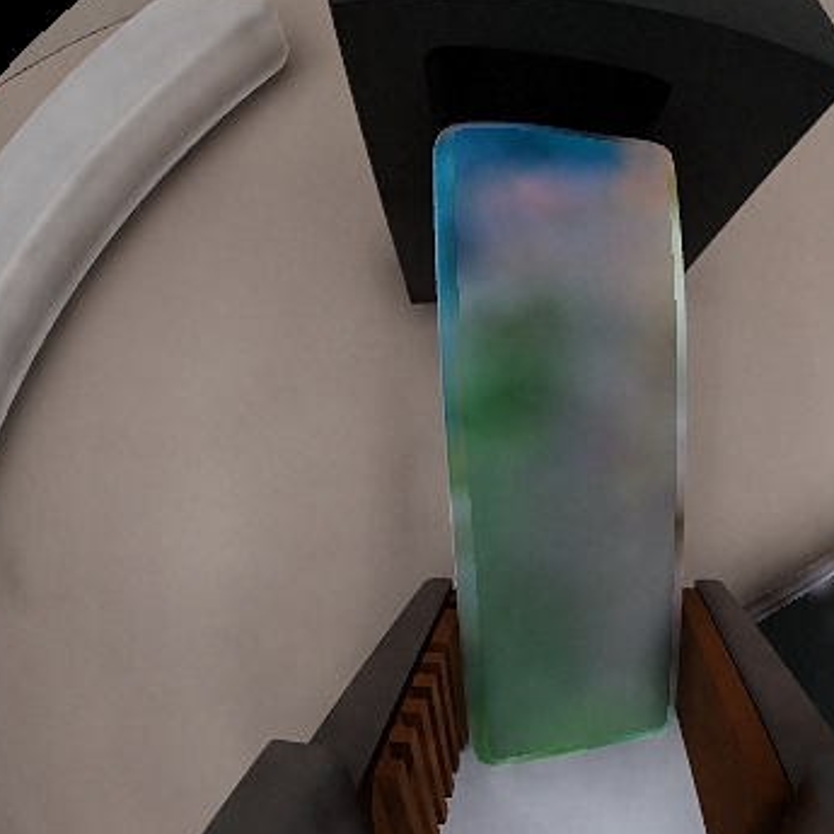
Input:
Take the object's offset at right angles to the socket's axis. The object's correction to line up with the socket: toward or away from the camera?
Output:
Toward

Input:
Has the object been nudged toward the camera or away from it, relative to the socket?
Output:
Away from it

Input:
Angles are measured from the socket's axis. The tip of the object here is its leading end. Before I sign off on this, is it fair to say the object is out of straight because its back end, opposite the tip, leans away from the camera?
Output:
Yes

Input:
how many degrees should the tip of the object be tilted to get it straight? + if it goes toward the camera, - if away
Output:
-9°

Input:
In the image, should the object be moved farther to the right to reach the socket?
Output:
No

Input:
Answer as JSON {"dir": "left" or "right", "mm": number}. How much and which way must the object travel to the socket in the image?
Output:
{"dir": "left", "mm": 0.6}
